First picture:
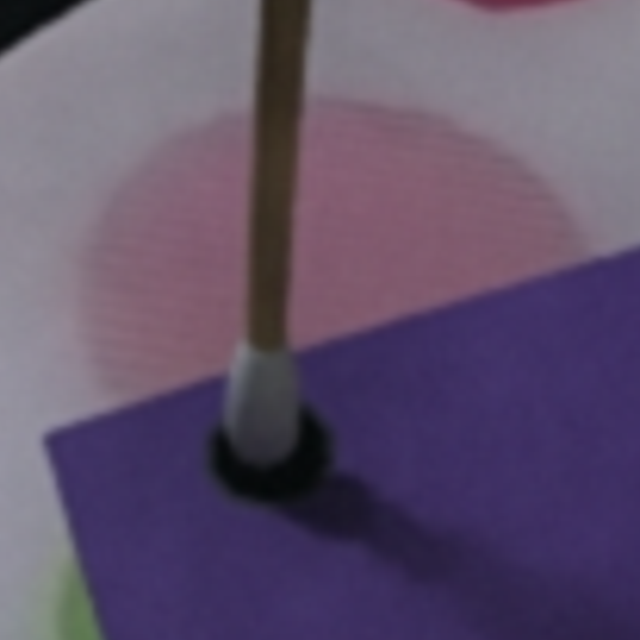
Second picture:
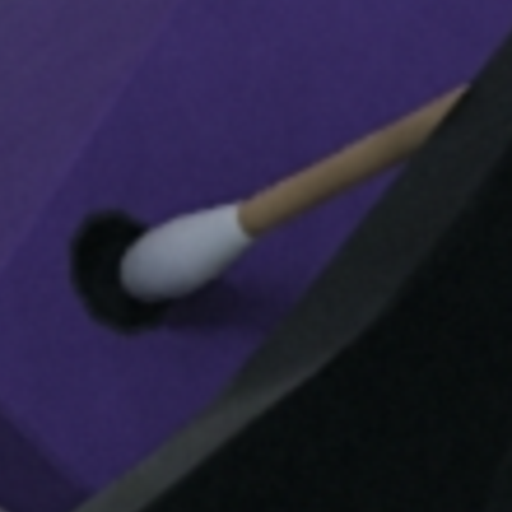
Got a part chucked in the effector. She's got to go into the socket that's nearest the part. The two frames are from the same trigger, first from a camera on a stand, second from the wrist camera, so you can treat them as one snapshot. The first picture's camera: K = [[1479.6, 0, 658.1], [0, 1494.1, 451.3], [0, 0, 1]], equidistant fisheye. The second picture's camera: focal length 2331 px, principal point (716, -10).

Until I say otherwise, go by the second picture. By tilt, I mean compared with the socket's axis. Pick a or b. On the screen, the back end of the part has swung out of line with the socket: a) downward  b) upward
b
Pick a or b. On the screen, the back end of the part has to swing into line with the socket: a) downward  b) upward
a
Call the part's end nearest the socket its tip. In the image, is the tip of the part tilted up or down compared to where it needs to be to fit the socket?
down
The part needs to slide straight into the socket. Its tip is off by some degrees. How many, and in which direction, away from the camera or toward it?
6 degrees, toward the camera.
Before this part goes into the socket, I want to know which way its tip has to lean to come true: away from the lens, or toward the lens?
Away from the lens
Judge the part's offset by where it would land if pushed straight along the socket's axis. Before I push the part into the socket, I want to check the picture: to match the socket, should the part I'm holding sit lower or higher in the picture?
higher
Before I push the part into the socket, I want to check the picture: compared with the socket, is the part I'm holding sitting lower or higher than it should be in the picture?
lower
